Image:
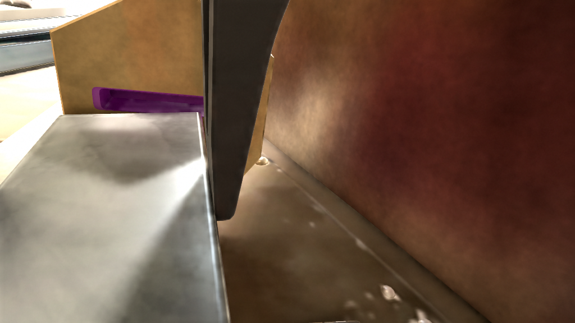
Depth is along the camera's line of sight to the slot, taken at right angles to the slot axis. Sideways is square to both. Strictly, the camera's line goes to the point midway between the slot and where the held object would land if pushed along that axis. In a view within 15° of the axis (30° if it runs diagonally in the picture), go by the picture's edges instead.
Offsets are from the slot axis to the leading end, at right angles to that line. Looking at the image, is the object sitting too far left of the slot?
Yes
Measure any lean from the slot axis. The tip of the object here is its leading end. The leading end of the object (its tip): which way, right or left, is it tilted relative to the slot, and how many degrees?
Left, 3.4°
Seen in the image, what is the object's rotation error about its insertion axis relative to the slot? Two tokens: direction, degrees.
anticlockwise 4.5
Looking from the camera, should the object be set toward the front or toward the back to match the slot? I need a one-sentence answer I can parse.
It should be set toward the front.
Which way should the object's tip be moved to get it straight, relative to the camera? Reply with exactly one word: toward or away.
toward
